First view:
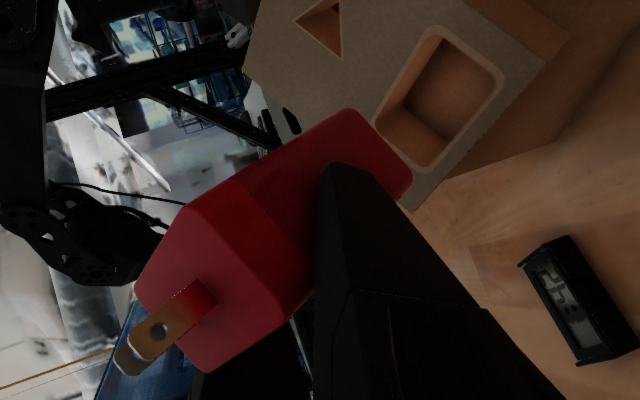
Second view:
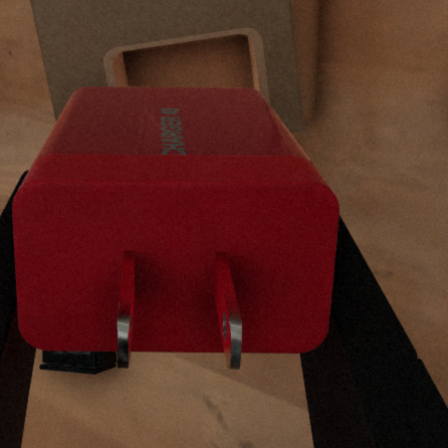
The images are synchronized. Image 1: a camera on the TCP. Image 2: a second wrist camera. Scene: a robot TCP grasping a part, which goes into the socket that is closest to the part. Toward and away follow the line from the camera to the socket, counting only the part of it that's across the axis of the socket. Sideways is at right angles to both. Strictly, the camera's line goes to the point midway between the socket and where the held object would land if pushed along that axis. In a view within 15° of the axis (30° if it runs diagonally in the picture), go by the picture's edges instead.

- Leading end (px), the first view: [337, 184]
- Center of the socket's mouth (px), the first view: [428, 106]
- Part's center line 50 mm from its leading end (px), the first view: [214, 287]
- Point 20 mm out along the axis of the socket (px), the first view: [403, 127]
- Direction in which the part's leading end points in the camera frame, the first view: [0.54, -0.45, 0.71]
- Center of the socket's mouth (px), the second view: [186, 85]
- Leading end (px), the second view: [166, 142]
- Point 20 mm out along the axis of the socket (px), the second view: [185, 101]
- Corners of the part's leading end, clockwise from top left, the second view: [69, 85], [266, 86], [260, 196], [72, 194]
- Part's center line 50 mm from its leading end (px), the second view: [173, 252]
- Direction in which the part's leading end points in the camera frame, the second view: [0.00, -0.24, 0.97]
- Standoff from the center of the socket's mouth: 57.1 mm
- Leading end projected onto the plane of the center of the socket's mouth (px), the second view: [176, 84]
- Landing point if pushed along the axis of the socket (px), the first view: [422, 112]
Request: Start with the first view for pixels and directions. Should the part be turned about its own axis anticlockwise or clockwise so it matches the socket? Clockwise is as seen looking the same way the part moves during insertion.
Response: Anticlockwise
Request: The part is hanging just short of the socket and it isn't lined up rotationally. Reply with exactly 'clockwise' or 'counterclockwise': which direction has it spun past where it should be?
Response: clockwise
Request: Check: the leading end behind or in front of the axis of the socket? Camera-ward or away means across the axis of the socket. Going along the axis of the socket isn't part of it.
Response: Behind
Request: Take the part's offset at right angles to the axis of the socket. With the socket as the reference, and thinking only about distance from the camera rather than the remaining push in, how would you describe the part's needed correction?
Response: Closer to the camera
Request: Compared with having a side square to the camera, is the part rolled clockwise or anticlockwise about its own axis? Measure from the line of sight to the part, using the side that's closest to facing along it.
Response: Anticlockwise
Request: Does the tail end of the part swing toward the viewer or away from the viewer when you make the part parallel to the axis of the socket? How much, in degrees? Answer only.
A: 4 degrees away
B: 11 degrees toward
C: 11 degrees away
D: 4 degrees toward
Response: A
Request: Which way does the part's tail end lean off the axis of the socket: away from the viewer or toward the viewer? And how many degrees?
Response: Toward, 4 degrees
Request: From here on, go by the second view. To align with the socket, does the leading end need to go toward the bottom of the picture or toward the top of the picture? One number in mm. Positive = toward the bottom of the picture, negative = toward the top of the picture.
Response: 0.2
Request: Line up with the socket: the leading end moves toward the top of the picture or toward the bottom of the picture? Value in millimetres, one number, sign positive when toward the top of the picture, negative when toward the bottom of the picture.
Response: -0.2
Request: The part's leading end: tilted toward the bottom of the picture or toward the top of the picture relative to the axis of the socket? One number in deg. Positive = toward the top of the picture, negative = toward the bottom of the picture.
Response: 0
